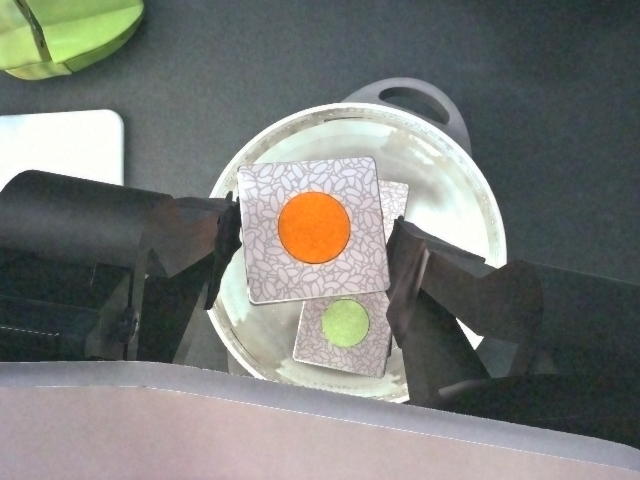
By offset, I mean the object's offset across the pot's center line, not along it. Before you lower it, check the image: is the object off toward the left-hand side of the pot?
Yes
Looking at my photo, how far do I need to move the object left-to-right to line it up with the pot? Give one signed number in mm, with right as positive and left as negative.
+10.8 mm
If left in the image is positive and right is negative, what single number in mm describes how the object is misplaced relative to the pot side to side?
+10.8 mm
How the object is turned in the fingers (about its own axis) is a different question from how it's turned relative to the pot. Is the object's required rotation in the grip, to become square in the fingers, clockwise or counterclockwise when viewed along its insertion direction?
Clockwise
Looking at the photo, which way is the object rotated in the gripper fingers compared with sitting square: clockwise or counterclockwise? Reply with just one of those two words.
counterclockwise
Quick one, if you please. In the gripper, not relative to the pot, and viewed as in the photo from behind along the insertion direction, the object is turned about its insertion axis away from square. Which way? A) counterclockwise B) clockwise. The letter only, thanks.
A
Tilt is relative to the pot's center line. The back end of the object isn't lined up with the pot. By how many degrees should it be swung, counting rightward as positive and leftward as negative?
-13.0°
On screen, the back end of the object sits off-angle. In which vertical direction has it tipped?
Up
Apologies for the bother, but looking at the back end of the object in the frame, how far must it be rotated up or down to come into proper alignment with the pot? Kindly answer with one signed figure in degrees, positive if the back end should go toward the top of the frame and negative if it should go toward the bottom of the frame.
-1.8°
